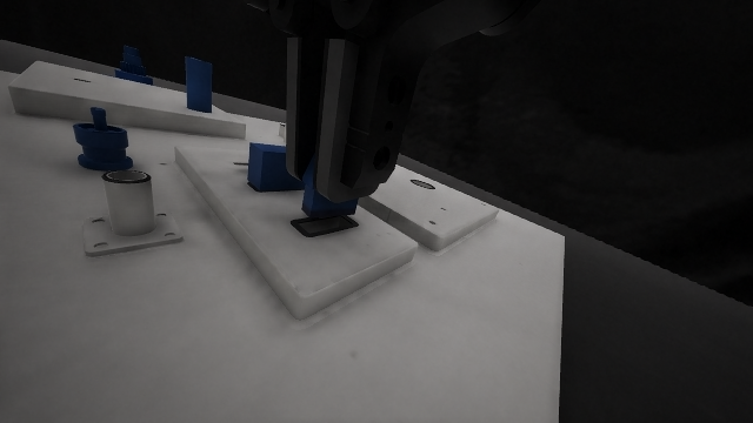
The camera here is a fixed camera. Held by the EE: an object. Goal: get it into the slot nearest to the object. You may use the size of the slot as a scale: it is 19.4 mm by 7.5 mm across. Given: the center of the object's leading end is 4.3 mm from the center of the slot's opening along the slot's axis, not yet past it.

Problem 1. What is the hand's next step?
Roll the object 8 deg anticlockwise, as seen from its rear end. Then push it straight in.

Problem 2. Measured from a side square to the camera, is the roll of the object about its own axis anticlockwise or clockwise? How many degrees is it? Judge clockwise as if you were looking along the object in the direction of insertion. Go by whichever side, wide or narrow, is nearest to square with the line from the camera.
34 deg anticlockwise

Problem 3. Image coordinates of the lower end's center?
(329, 212)

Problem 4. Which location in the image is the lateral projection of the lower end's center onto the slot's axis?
(329, 212)

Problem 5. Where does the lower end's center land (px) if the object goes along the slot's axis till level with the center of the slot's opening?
(327, 222)

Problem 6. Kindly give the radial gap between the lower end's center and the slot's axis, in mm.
0
